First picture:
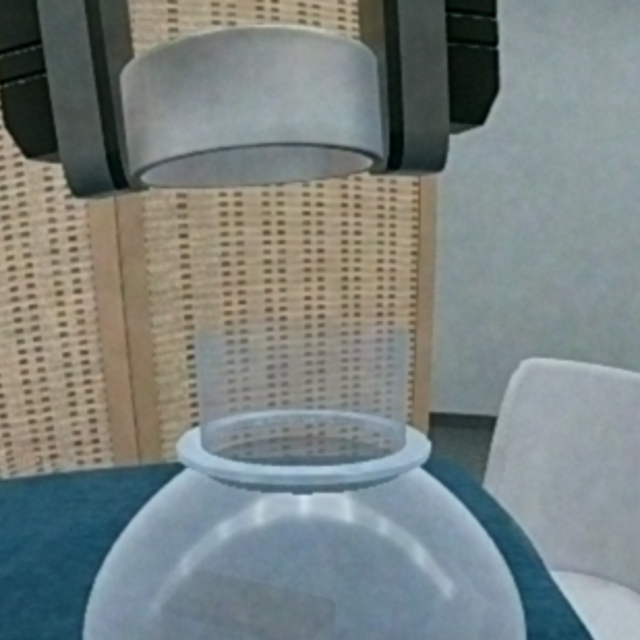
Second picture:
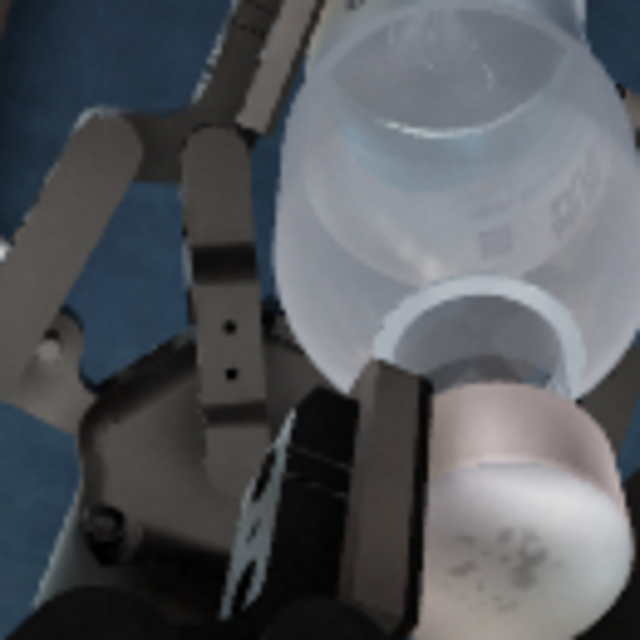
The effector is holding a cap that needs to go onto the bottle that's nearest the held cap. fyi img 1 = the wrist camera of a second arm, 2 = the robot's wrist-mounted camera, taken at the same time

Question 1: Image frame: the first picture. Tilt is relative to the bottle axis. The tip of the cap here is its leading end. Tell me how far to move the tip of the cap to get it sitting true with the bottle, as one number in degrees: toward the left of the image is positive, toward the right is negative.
2°
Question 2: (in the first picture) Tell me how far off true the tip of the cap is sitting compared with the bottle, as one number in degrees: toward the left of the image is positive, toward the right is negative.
-2°
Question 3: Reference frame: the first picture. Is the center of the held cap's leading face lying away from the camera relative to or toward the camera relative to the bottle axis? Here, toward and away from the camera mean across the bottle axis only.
Away
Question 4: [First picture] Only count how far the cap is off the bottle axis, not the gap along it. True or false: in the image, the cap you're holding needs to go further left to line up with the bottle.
False
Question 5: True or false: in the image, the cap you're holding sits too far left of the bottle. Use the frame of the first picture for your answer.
True
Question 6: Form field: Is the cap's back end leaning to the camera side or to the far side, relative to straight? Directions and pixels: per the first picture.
The back end leans 5° to the far side.
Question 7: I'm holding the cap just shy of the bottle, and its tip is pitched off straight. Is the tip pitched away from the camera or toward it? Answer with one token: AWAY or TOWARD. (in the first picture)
TOWARD
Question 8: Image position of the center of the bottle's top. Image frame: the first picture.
[303, 436]
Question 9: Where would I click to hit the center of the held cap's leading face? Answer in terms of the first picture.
[256, 168]
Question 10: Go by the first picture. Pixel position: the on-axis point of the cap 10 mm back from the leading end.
[250, 96]
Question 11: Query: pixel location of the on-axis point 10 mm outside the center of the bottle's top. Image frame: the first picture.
[302, 358]
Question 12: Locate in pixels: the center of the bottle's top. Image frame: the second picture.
[478, 366]
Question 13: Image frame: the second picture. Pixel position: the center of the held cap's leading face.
[491, 484]
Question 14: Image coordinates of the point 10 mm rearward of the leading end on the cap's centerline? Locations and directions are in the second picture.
[497, 539]
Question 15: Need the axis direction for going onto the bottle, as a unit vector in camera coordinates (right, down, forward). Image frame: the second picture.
[-0.07, -0.69, 0.72]
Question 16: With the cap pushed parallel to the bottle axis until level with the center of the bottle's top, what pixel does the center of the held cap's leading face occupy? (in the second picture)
[474, 316]
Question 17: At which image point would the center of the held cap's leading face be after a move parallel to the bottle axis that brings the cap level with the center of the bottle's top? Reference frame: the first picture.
[264, 422]
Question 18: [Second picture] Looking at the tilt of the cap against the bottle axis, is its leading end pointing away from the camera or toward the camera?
Away
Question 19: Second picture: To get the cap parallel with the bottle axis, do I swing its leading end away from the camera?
No
